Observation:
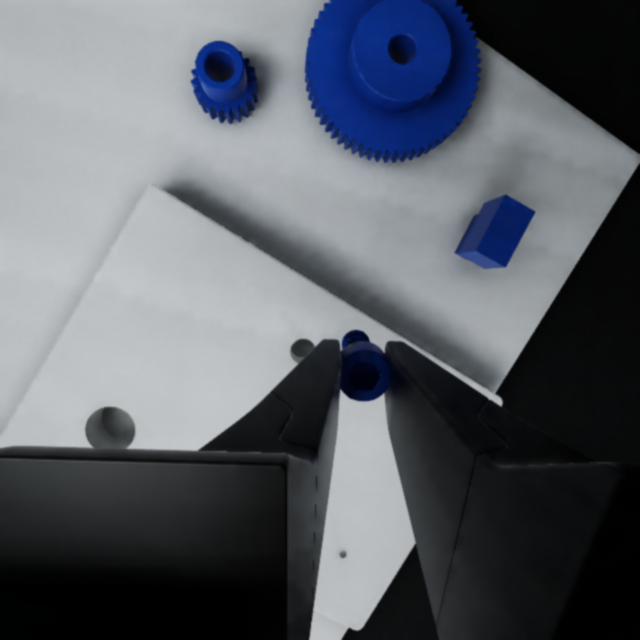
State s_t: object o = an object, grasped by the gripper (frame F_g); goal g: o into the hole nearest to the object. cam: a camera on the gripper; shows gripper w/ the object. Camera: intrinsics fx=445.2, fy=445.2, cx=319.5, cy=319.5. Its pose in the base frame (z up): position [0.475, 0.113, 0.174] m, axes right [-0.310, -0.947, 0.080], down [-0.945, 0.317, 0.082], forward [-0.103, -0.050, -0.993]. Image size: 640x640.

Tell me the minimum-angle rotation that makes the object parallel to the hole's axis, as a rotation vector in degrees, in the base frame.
[7, 6, 0]
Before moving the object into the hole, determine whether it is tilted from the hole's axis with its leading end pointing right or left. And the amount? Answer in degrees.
Right, 5°
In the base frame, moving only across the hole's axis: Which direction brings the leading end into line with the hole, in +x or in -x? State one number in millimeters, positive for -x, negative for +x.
2.5
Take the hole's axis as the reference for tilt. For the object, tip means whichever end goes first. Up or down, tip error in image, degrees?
Up 8°
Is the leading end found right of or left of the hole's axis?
Right
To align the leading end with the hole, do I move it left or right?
Left
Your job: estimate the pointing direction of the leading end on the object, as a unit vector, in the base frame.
[0.11, -0.12, -0.99]
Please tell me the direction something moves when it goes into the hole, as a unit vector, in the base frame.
[0.00, 0.00, -1.00]
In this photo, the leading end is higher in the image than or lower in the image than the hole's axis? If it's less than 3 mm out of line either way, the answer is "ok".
Higher
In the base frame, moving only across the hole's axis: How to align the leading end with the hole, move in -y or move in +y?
+y
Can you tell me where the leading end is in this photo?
(355, 342)
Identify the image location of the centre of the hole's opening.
(303, 351)
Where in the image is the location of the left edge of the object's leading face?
(341, 342)
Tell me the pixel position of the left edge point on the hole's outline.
(290, 351)
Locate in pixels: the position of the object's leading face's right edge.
(369, 343)
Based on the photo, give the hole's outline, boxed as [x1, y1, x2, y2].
[290, 338, 315, 363]
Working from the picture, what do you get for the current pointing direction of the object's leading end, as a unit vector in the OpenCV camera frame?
[0.01, -0.22, 0.98]
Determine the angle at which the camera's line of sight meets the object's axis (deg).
16°
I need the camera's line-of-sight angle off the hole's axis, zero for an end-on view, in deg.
9°
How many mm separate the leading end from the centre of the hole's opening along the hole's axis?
Can't tell exactly from nearly end-on: about 21 to 38 mm. A look from the side would help.
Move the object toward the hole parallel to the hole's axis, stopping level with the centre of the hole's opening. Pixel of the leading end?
(341, 331)
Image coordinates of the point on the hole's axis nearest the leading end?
(308, 368)
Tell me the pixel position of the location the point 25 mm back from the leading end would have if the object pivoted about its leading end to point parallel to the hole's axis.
(372, 357)
